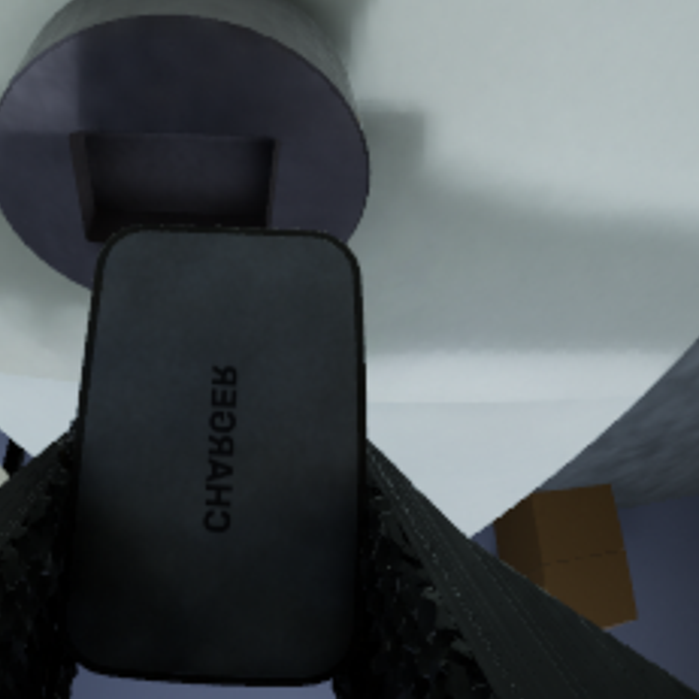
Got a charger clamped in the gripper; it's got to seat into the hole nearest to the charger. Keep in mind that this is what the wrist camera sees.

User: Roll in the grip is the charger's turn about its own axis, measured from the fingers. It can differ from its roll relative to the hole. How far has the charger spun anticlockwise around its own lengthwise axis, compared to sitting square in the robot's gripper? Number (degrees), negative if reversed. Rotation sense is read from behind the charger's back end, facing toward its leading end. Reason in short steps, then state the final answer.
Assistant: Across its leading end, its midline runs from [132, 259] to [324, 267]
Square in the fingers, that would run from [132, 260] to [324, 267]
So it's rolled about 0°
Answer: 0

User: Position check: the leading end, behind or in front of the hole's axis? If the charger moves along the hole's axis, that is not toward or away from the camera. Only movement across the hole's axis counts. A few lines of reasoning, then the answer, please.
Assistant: Leading end at [228, 264], hole at [174, 194]
Gap along the axis ≈ 27.2 mm
Pushed straight in, it lands at [231, 165]
Its miss has a component of 34.5 px toward the viewer
Scale that way ≈ 3.59 px/mm
Offset = 34.5 / 3.59 = 9.6 mm
Answer: In front

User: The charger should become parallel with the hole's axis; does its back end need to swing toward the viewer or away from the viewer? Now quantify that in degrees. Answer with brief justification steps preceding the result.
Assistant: If it were straight, the charger would be seen about 48° from end-on
It's seen about 66° from end-on
Its back end leans 66 - 48 = 18° away from the viewer, so its leading end points toward the viewer
Answer: 18° toward

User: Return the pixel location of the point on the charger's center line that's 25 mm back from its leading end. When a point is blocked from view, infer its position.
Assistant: [221, 406]
